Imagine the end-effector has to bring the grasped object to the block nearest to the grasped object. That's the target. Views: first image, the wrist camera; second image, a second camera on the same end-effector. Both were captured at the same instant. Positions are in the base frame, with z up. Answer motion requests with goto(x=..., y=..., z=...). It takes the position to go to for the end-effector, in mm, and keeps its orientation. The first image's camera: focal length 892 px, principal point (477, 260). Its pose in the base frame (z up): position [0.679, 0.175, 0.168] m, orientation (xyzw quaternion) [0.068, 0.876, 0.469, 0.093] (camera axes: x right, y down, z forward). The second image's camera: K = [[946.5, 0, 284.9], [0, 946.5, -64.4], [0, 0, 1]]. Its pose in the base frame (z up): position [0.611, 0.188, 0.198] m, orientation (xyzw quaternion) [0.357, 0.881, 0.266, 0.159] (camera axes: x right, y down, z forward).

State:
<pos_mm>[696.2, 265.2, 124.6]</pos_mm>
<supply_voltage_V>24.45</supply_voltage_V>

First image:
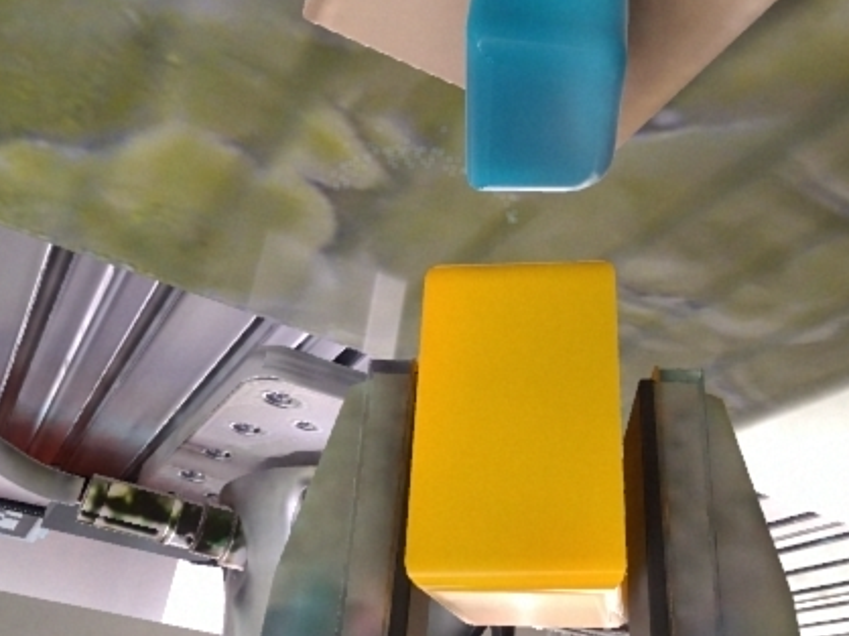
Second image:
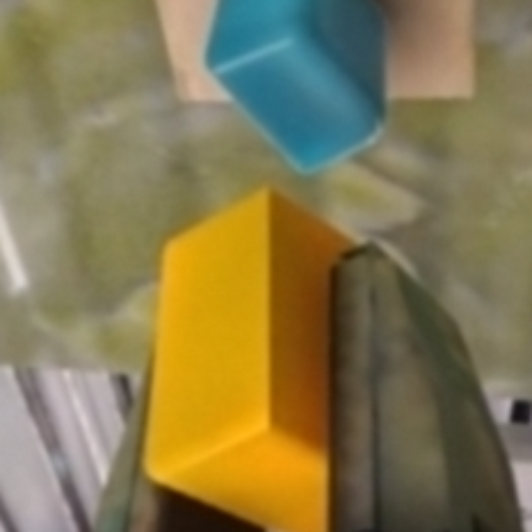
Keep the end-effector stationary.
goto(x=696.2, y=265.2, z=124.6)
